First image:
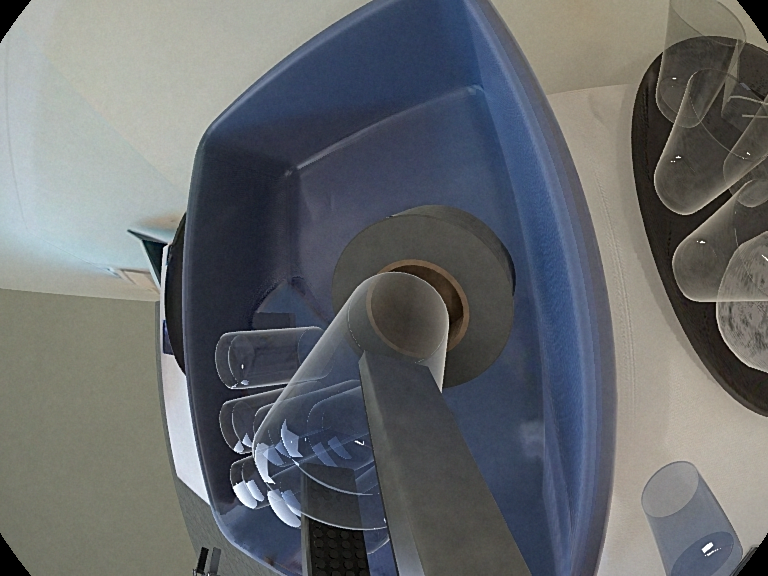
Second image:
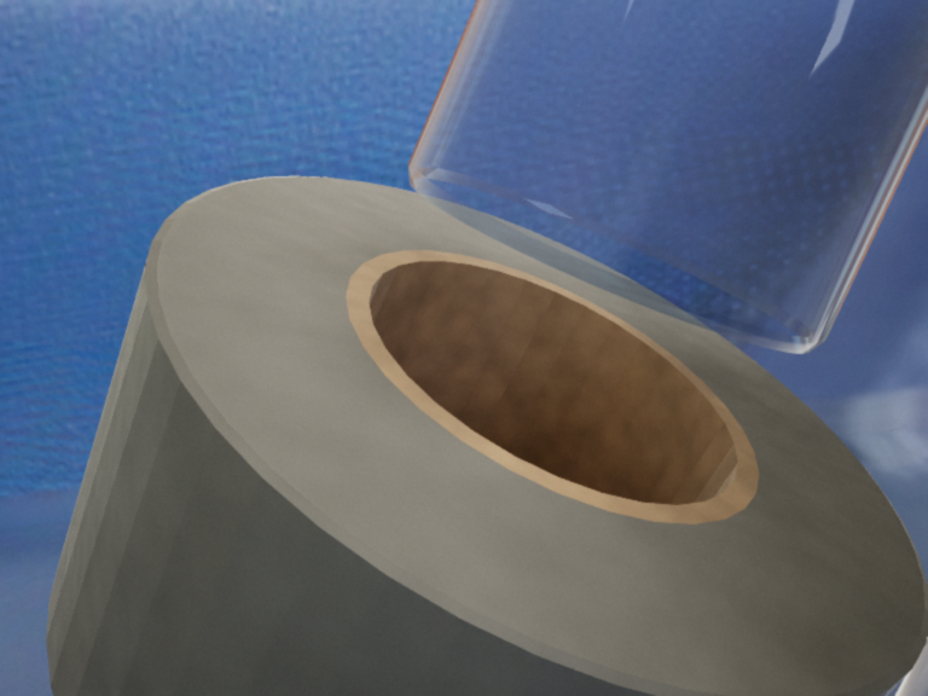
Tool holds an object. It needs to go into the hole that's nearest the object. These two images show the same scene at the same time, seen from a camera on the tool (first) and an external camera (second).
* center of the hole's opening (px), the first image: (415, 311)
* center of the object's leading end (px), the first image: (396, 321)
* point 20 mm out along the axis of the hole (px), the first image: (406, 325)
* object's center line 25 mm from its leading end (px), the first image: (389, 340)
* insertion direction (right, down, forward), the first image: [0.36, -0.34, 0.87]
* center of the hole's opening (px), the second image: (557, 366)
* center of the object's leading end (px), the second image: (607, 258)
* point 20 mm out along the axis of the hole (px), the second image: (615, 259)
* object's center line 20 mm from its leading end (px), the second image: (666, 126)
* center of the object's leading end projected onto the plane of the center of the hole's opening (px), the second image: (543, 376)
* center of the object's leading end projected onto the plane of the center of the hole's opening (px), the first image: (407, 307)
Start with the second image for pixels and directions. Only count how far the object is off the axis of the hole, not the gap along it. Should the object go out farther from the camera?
Yes
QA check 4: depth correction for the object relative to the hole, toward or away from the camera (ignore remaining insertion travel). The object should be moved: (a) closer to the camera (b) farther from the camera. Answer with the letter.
b
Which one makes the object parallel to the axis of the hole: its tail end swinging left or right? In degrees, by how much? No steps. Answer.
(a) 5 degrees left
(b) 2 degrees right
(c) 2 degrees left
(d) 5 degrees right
d
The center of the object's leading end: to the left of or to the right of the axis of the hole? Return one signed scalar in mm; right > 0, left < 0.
-1.1
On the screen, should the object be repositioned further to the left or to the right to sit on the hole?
It should be repositioned further to the right.
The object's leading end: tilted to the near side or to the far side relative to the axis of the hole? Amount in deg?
10 degrees to the near side
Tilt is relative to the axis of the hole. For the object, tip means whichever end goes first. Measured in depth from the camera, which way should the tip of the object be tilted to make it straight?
Away from the camera
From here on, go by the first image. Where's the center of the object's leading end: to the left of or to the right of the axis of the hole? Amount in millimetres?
5.9 mm left
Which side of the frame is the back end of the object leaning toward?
Right
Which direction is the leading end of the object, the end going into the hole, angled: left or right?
left
